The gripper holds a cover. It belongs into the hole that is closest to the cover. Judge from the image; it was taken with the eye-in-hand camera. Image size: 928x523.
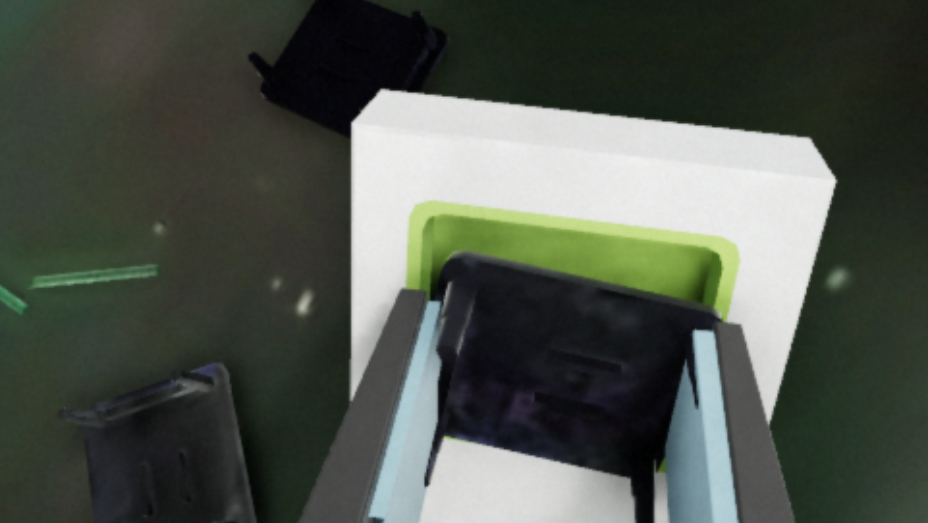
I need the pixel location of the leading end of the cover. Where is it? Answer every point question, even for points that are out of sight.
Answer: [558, 366]
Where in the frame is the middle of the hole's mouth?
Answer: [557, 344]
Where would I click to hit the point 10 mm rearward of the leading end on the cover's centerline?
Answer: [555, 411]
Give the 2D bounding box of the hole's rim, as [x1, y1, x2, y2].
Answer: [413, 211, 727, 465]
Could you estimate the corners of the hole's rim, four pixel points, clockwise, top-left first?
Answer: [422, 211], [727, 249], [679, 465], [413, 425]
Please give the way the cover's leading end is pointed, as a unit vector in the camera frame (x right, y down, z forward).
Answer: [0.11, -0.54, 0.84]
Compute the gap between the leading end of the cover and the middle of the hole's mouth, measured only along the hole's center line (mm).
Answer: 5.2
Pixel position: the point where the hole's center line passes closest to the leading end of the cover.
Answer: [555, 362]
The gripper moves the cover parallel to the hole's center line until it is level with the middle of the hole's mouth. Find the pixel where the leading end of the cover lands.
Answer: [560, 349]
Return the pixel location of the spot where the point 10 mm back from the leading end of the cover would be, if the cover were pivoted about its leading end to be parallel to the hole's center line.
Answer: [554, 404]
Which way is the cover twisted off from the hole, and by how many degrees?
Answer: Clockwise, 8°
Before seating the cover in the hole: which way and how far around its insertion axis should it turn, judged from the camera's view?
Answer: counterclockwise 8°
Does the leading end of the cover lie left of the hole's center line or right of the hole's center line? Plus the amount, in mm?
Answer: 0.6 mm right
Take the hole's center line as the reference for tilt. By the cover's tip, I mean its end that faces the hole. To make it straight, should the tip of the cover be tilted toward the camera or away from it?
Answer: The tip should be tilted 8° away from the camera.
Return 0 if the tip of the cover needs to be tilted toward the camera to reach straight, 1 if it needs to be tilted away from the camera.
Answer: 1
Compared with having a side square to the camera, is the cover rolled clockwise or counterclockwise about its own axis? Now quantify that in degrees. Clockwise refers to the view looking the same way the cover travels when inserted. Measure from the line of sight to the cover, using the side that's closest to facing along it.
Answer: 10 degrees clockwise
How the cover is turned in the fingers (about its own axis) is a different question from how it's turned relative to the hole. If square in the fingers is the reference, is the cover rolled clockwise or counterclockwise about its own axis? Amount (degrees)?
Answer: 9 degrees clockwise
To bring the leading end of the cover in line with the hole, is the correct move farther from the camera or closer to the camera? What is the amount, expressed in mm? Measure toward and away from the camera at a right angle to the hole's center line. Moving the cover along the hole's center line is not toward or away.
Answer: 0.8 mm closer
